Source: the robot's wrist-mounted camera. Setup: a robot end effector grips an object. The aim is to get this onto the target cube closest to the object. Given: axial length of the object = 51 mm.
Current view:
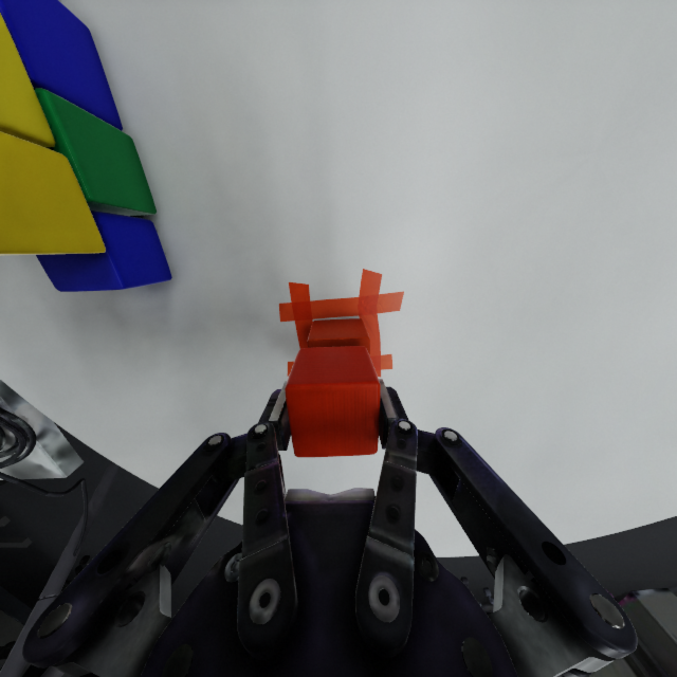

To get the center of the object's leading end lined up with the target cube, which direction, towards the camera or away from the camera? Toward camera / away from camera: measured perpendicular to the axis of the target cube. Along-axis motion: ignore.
Towards
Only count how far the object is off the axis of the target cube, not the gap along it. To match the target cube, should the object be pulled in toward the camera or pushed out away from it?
Pulled in
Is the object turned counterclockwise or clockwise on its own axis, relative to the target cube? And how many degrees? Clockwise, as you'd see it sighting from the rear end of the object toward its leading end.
1 degree clockwise
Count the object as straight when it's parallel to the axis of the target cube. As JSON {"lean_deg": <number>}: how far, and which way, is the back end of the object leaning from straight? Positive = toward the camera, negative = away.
{"lean_deg": 3}
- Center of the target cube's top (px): (339, 366)
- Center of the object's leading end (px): (334, 376)
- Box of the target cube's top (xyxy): [306, 337, 370, 392]
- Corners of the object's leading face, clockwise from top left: (298, 347), (367, 344), (366, 402), (304, 404)
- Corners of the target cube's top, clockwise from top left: (306, 340), (370, 337), (369, 390), (312, 392)
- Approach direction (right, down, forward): [-0.01, -0.39, 0.92]
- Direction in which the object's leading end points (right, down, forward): [-0.01, -0.35, 0.94]
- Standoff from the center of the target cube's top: 9.9 mm
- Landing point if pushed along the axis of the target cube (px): (334, 369)
